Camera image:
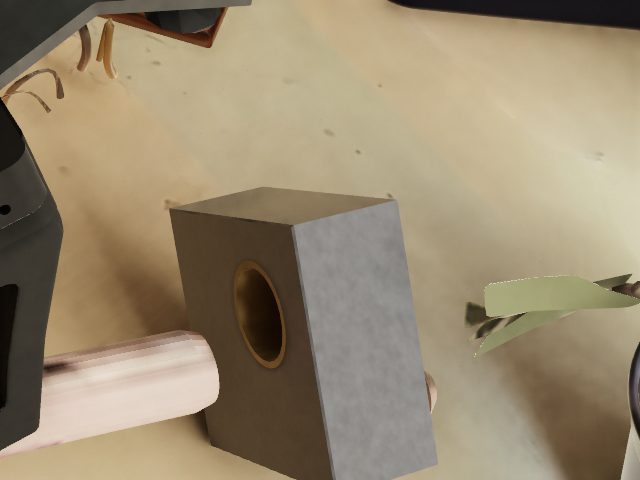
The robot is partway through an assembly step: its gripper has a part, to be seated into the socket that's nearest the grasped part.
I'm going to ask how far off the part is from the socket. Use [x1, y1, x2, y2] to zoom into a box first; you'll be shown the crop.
[10, 160, 330, 480]
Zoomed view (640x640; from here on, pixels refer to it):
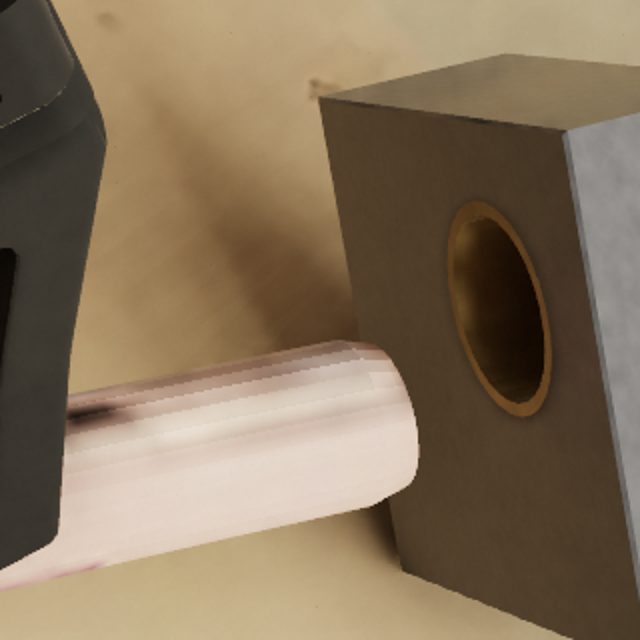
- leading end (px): x=384, y=414
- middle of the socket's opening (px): x=498, y=309
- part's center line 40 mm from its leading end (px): x=117, y=486
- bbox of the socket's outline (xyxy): [453, 214, 544, 403]
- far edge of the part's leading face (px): x=356, y=422
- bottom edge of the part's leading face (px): x=404, y=489
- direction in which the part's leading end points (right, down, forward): [0.86, -0.21, 0.46]
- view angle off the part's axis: 67°
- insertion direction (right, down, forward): [0.86, -0.22, 0.45]
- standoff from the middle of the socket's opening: 17.0 mm
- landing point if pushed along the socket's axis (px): x=492, y=384
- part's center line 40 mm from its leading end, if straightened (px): x=117, y=489
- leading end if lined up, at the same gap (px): x=389, y=338
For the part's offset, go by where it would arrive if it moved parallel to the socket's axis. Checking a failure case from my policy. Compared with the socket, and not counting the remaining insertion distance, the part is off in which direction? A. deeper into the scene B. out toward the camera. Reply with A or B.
A
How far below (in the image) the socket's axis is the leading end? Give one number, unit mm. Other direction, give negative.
10.0
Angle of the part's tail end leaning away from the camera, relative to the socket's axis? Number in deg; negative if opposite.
0
